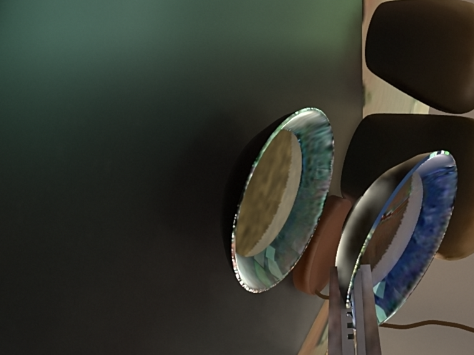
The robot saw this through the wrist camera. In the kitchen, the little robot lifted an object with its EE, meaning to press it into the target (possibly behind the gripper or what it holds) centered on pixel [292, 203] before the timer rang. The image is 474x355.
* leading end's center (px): (361, 220)
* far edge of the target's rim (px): (320, 213)
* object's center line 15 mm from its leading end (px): (388, 234)
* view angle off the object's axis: 63°
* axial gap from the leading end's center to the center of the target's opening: 28.5 mm
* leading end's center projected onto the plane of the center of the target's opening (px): (306, 201)
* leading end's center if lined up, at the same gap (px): (352, 225)
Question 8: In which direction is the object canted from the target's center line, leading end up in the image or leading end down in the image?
up
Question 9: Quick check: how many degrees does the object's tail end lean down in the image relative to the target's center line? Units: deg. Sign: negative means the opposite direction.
7
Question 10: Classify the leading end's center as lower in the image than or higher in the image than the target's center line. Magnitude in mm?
3.2 mm higher
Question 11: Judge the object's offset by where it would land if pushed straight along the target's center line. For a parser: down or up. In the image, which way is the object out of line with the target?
up
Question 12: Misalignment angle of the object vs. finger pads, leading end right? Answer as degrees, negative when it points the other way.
-49
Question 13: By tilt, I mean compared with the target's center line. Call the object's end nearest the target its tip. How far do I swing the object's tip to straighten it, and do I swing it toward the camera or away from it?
16°, toward the camera
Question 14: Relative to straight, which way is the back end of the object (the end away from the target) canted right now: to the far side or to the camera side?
Camera side
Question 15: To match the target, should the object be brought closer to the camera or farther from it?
Closer
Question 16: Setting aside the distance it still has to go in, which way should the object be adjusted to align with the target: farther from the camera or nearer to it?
Nearer
